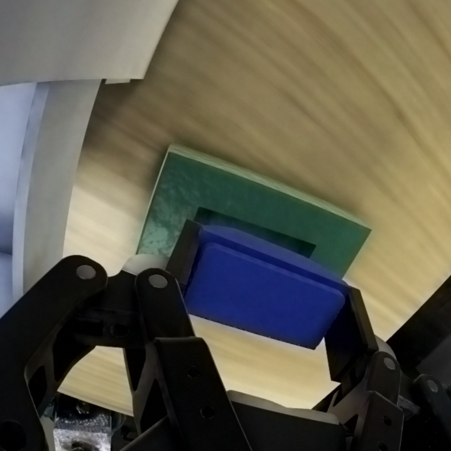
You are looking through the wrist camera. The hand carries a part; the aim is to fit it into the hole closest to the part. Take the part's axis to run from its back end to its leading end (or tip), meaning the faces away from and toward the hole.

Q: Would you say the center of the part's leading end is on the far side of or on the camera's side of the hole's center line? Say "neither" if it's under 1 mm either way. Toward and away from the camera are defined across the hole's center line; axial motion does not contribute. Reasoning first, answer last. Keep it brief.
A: Leading end at (256, 276), hole at (248, 255)
Gap along the axis ≈ 25.7 mm
Pushed straight in, it lands at (245, 248)
Its miss has a component of 7.4 px towards the camera
Scale that way ≈ 1.72 px/mm
Offset = 7.4 / 1.72 = 4.3 mm
=> Camera's side

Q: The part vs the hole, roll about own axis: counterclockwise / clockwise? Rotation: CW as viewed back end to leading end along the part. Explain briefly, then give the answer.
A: Across its leading end, its midline runs from (241, 307) to (273, 243)
Matched to the hole, that would run from (243, 307) to (271, 242)
So it's rolled about 3° clockwise
=> Clockwise

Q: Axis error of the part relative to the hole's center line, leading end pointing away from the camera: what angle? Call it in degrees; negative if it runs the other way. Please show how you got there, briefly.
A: Leading end at (256, 276)
20 mm back along its center line: (265, 298)
If it were straight, that would be at (267, 304)
The difference has a component of 5.9 px towards the camera
At about 2.01 px/mm, that's 5.9 / 2.01 = 2.9 mm
Its back end leans asin(2.9 / 20) = 8° that way, so its leading end points away from the camera
=> +8

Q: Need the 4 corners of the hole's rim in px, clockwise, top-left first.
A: (198, 206), (316, 245), (289, 294), (176, 266)

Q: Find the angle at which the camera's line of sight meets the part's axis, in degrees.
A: 27°

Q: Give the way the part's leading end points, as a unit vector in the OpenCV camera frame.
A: [-0.24, -0.43, 0.87]

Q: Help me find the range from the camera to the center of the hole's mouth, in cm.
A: 16.7 cm
